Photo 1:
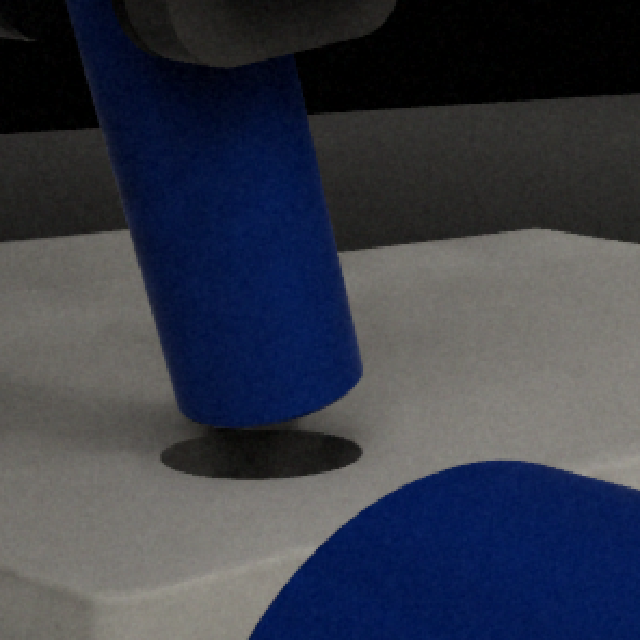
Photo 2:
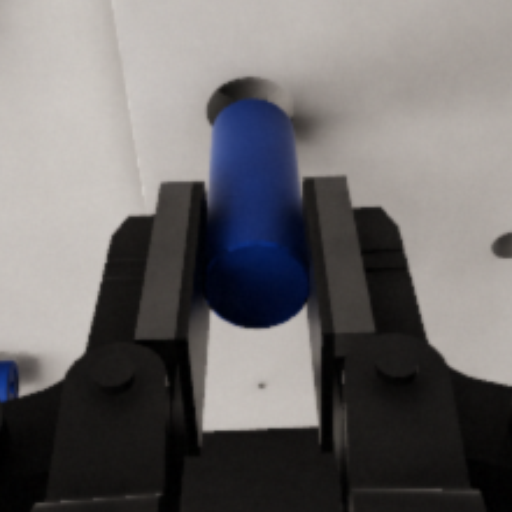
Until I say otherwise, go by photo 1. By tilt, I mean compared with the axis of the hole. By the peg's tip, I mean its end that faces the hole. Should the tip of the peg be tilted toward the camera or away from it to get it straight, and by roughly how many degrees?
Toward the camera, 10°
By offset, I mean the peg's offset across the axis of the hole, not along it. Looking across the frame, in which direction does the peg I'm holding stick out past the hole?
To the right.
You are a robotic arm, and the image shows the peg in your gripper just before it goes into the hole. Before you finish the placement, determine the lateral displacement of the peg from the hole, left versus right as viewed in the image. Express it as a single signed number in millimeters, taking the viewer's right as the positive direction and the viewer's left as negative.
+1 mm
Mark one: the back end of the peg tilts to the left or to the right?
left
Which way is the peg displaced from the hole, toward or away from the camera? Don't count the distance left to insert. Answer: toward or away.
away
